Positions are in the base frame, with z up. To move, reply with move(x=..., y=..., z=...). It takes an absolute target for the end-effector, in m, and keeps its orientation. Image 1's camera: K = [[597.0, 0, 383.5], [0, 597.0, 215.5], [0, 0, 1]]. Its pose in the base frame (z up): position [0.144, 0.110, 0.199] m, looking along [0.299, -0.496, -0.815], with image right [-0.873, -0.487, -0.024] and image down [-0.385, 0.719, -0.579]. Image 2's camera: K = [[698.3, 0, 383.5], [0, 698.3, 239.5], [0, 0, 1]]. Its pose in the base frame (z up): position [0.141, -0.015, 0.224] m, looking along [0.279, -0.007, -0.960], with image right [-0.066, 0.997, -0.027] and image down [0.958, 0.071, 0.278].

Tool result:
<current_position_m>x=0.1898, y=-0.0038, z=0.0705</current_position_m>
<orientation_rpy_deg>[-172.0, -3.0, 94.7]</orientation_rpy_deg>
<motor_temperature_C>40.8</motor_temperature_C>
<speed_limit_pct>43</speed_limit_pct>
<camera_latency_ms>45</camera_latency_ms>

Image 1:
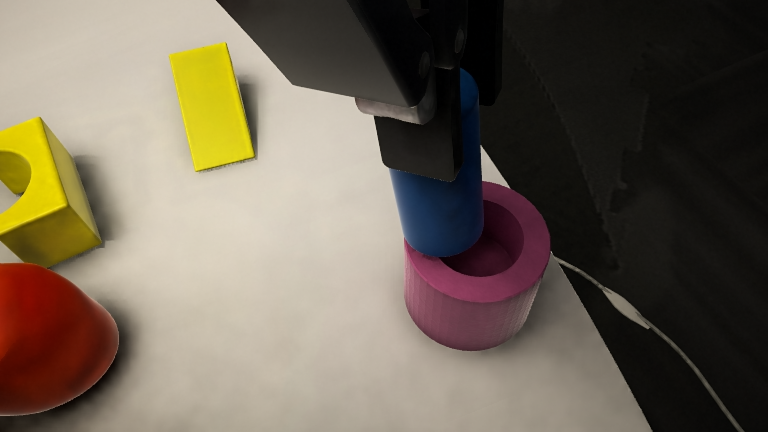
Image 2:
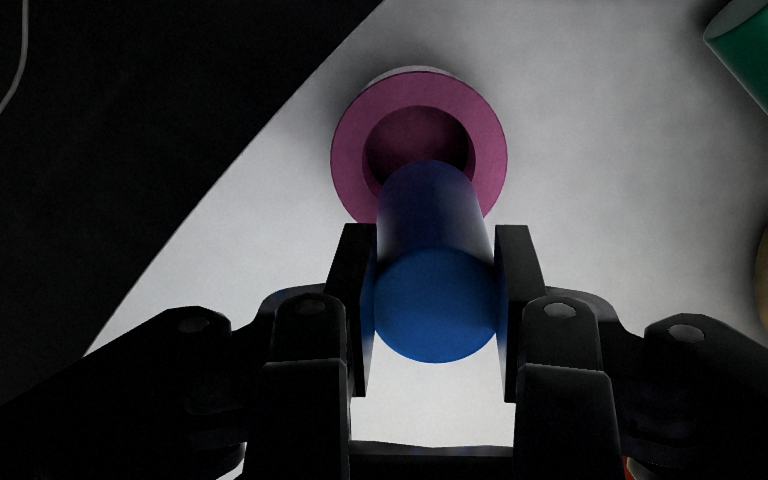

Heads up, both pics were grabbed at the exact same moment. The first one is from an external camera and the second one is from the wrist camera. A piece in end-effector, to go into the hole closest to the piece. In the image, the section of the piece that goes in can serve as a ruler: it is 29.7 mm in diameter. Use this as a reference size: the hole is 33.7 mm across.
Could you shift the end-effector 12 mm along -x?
move(x=0.1778, y=-0.0038, z=0.0705)
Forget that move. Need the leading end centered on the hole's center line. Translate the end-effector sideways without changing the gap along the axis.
move(x=0.1776, y=-0.0074, z=0.0705)
